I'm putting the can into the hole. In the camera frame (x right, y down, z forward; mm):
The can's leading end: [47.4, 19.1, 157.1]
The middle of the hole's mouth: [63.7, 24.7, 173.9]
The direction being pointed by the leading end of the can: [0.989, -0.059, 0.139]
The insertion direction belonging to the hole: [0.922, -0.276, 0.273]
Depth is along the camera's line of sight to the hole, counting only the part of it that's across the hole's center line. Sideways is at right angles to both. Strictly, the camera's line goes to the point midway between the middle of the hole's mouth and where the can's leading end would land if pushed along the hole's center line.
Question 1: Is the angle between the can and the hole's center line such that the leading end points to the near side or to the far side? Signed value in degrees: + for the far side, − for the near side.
-4
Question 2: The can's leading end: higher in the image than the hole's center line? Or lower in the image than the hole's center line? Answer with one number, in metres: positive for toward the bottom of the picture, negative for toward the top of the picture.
-0.0067
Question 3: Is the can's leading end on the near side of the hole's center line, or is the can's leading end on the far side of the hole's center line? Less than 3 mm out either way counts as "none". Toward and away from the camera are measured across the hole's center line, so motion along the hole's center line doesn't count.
Near side
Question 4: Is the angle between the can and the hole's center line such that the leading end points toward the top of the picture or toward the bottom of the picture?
Down
